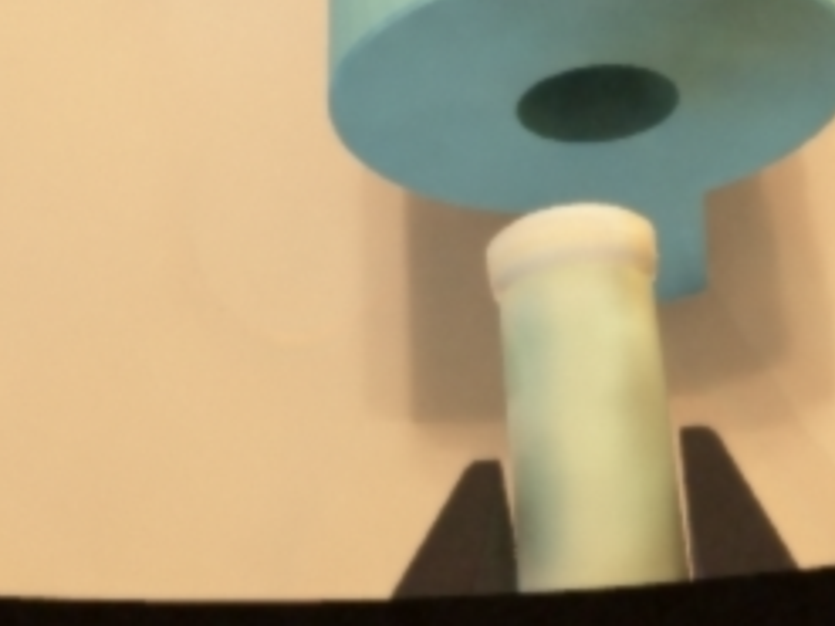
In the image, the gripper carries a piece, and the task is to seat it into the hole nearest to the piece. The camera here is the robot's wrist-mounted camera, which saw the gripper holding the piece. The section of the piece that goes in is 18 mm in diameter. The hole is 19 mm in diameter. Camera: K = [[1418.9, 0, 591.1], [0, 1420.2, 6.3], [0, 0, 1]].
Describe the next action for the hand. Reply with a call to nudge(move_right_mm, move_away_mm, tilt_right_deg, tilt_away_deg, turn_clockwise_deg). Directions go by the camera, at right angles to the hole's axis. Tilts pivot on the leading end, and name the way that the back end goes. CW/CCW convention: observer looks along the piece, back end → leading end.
nudge(4.5, 2.1, 0, 1, 0)
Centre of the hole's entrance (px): x=597, y=105
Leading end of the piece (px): x=569, y=236
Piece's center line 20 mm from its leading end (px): x=588, y=420
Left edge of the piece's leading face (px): x=486, y=245
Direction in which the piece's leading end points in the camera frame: [-0.10, -0.84, 0.54]
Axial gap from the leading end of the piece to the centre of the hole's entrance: 17 mm
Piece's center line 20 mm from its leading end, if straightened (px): x=586, y=421
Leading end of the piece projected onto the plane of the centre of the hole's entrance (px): x=557, y=100
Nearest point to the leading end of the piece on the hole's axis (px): x=612, y=239
